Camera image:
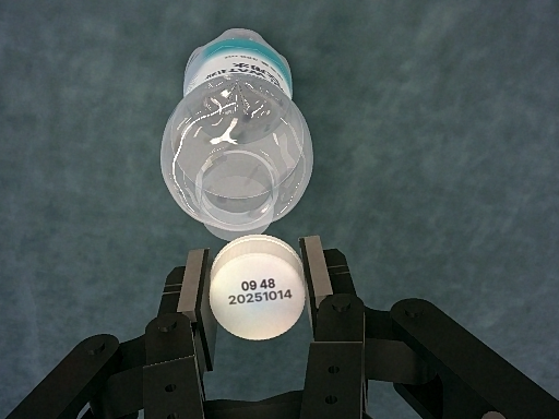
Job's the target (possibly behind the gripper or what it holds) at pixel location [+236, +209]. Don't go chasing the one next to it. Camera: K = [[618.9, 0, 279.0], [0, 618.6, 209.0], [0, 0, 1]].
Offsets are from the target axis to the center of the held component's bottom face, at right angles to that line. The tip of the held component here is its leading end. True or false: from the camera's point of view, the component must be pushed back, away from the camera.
False

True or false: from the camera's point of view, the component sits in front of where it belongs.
False

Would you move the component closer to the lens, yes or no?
Yes

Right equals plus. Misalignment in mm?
6.4 mm

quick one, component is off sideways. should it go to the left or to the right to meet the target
to the left

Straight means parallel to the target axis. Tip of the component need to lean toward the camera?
Yes

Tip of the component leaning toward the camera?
No
